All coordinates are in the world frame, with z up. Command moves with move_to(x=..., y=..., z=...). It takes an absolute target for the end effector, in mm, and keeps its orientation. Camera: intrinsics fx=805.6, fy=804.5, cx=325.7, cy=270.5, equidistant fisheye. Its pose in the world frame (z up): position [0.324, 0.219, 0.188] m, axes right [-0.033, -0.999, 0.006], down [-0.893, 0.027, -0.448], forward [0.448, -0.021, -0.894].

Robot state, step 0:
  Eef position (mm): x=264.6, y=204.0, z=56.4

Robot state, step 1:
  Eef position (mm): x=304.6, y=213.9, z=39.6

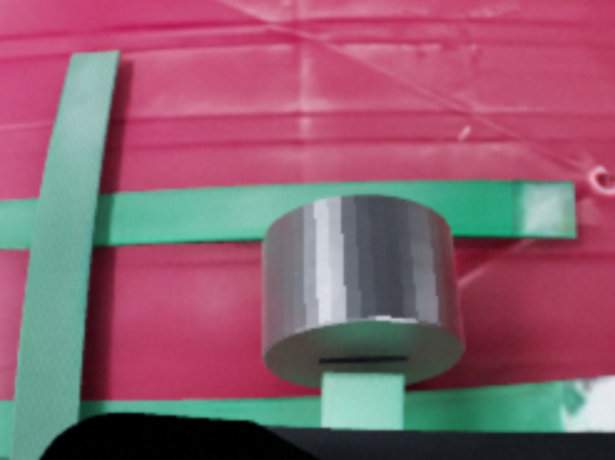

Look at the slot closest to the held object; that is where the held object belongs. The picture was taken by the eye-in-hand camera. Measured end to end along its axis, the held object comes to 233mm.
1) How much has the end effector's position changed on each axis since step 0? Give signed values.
x=40.0, y=9.9, z=-16.8

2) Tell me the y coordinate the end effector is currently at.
213.9 mm
